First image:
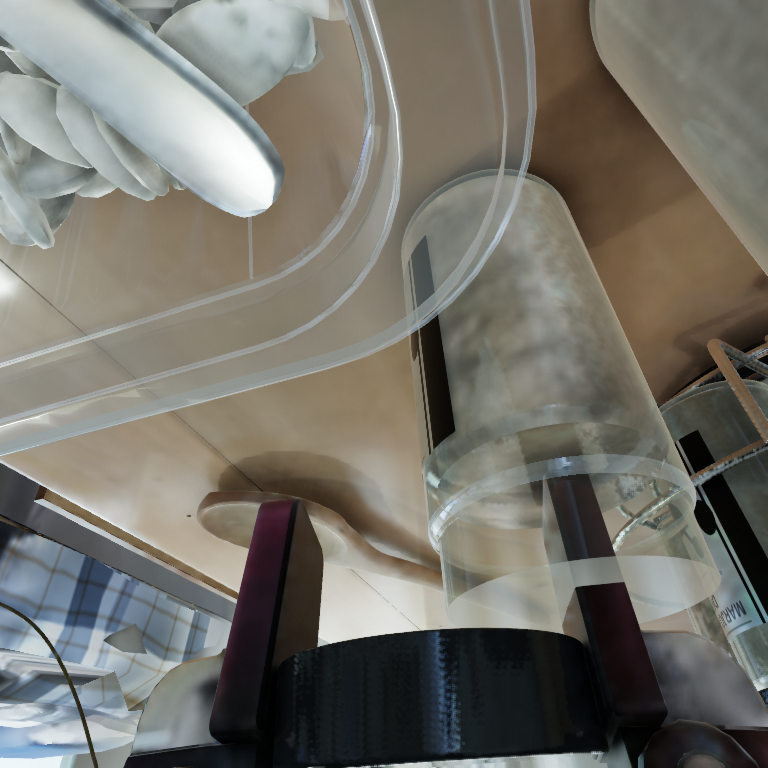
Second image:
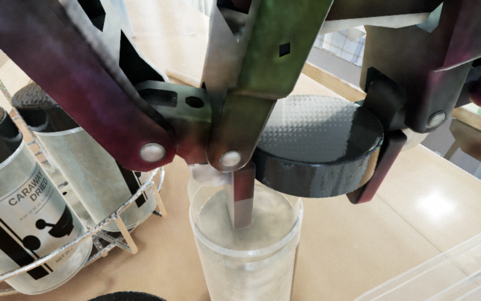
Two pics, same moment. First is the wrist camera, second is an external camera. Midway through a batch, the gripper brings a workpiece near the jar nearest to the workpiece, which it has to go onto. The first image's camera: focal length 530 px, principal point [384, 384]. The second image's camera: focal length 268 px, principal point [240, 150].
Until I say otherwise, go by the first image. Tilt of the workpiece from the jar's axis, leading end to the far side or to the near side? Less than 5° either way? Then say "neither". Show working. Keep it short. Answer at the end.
Leading end at [429, 661]
10 mm back along its center line: [437, 742]
If it were straight, that would be at [437, 742]
The difference has a component of 0.4 px to the far side
At about 1.18 px/mm, that's 0.4 / 1.18 = 0.3 mm
Its rear end leans asin(0.3 / 10) = 2° that way, so its leading end points to the near side
Answer: neither
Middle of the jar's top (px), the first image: [577, 605]
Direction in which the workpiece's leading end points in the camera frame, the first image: [-0.05, -0.80, 0.60]
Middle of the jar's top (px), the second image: [244, 179]
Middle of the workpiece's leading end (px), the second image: [305, 152]
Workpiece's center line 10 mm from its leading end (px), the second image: [308, 128]
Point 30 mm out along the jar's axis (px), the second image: [237, 101]
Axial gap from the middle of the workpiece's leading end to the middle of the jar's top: 5.5 mm
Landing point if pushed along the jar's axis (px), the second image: [304, 164]
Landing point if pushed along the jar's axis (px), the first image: [426, 622]
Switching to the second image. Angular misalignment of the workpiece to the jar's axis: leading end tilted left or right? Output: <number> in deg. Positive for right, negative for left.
0
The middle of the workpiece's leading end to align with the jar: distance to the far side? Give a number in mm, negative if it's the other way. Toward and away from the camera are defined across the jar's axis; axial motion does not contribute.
-8.8
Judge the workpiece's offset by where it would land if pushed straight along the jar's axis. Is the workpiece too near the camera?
No
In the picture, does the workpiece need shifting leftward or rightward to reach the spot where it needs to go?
It needs shifting leftward.
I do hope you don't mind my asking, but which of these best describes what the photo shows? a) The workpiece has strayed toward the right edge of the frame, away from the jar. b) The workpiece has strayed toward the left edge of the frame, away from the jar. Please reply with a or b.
a
